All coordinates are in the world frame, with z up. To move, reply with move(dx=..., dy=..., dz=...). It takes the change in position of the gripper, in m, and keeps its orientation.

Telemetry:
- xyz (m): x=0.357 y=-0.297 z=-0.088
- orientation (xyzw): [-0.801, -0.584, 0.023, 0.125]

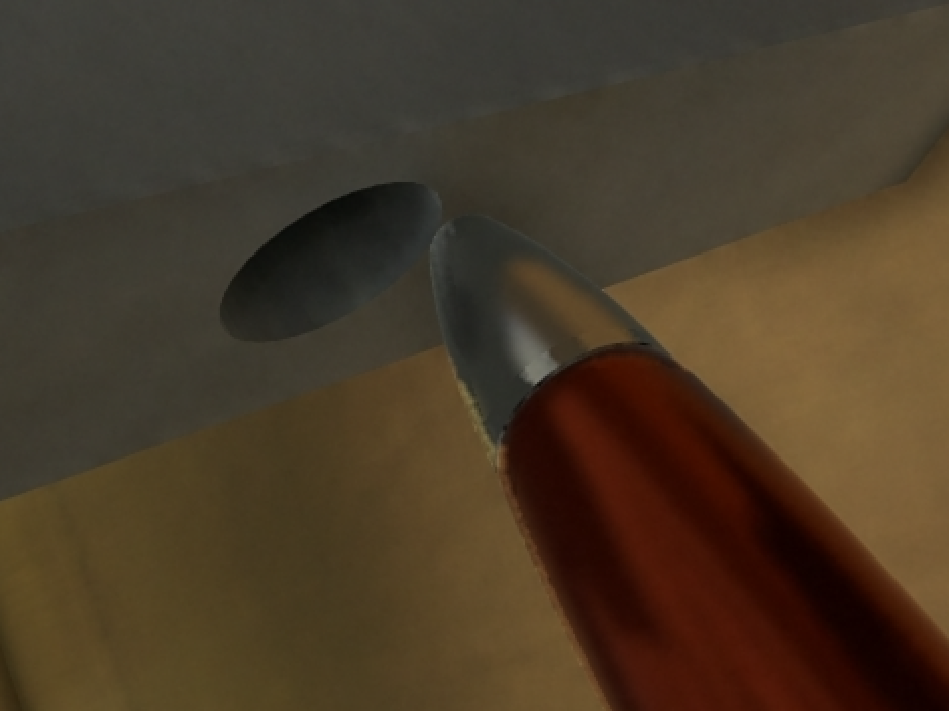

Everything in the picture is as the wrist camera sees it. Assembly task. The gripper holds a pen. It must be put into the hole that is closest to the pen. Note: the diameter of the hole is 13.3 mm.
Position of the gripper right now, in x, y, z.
x=0.357 y=-0.297 z=-0.088
